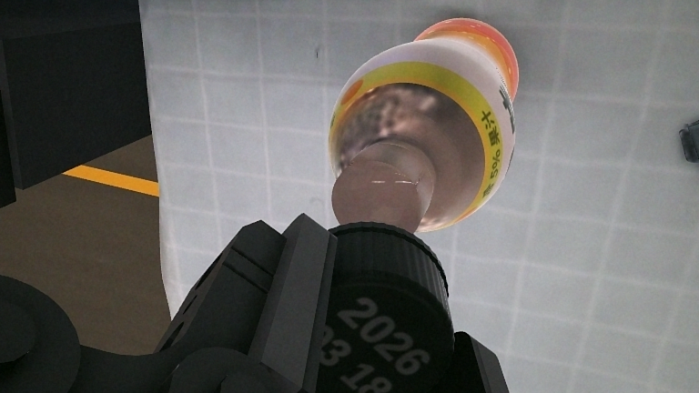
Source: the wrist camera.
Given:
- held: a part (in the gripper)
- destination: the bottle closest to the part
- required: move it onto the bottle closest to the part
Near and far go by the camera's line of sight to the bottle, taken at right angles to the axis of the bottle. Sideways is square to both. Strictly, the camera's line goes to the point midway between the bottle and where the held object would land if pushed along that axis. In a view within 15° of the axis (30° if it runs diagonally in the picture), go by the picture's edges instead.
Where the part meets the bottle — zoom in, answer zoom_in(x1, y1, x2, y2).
zoom_in(310, 83, 620, 393)
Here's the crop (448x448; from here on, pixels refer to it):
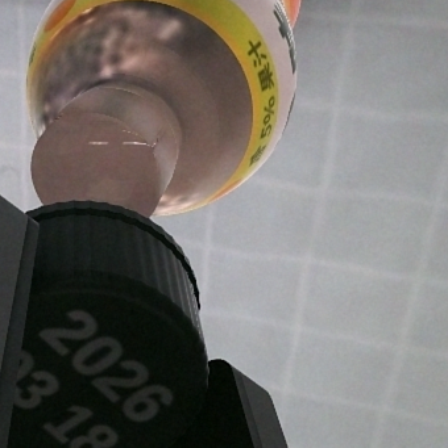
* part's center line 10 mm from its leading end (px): (81, 348)

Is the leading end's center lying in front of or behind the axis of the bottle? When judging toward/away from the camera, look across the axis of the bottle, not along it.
in front
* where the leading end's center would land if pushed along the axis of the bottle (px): (144, 182)
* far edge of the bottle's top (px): (65, 227)

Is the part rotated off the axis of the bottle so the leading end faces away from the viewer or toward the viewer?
away

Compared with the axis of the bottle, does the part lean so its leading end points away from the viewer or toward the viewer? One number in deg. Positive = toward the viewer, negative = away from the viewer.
-7.4
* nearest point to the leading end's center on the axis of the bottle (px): (17, 291)

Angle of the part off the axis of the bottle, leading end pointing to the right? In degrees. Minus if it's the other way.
-14.6
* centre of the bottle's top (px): (94, 177)
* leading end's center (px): (81, 301)
